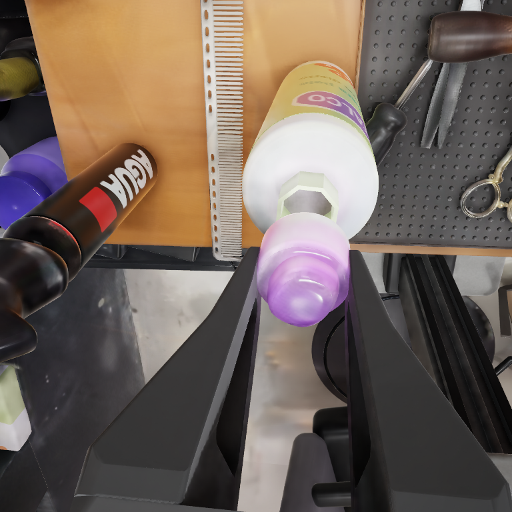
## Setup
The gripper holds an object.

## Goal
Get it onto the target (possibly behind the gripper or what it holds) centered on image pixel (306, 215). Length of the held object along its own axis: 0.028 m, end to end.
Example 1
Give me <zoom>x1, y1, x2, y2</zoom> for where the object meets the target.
<zoom>180, 140, 400, 360</zoom>
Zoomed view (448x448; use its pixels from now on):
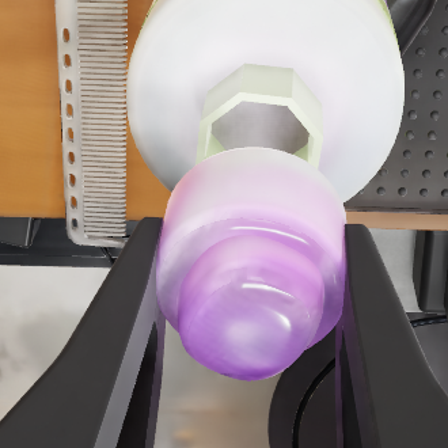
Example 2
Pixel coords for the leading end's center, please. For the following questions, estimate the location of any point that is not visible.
[255, 221]
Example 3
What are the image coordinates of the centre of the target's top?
[258, 152]
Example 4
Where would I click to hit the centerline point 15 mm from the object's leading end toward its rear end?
[249, 282]
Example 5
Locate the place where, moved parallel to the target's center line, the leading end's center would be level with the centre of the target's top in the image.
[259, 166]
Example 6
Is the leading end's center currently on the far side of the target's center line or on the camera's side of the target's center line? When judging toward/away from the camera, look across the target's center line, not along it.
Far side
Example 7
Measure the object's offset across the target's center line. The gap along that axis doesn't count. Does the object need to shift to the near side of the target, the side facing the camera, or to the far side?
near
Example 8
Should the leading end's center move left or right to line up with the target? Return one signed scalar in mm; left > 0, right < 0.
0
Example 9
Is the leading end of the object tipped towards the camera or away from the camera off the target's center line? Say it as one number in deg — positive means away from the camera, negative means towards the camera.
-6
